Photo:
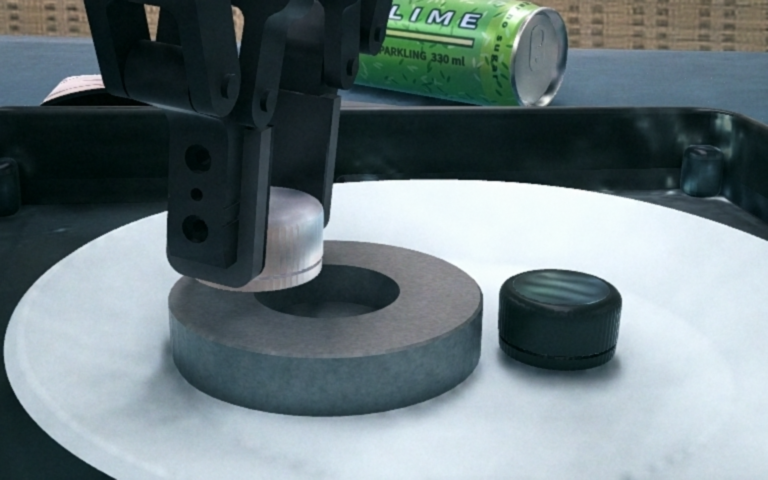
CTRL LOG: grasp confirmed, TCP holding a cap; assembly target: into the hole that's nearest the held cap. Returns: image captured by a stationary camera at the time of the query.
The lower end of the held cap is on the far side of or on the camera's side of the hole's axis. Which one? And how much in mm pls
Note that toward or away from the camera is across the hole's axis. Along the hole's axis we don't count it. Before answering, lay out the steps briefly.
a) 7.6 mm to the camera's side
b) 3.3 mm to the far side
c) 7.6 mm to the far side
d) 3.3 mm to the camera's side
Bottom at [256, 268], hole at [326, 289]
Gap along the axis ≈ 2.9 mm
Pushed straight in, it lands at [256, 279]
Its miss has a component of 11.1 px away from the camera
Scale that way ≈ 1.47 px/mm
Offset = 11.1 / 1.47 = 7.6 mm
=> c
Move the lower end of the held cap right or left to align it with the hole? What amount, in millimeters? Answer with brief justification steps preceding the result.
Bottom at [256, 268], hole at [326, 289]
Gap along the axis ≈ 2.9 mm
Pushed straight in, it lands at [256, 279]
Its miss has a component of 69.8 px left
Scale that way ≈ 4.07 px/mm
Offset = 69.8 / 4.07 = 17.1 mm
=> 17.1 mm right
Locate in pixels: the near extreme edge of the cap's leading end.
[254, 292]
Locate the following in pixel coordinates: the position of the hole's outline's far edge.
[324, 264]
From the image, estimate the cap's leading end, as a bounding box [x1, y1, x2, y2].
[190, 247, 321, 292]
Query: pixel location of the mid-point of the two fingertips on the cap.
[253, 226]
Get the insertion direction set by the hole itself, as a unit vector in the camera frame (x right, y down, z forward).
[-0.02, 0.95, 0.32]
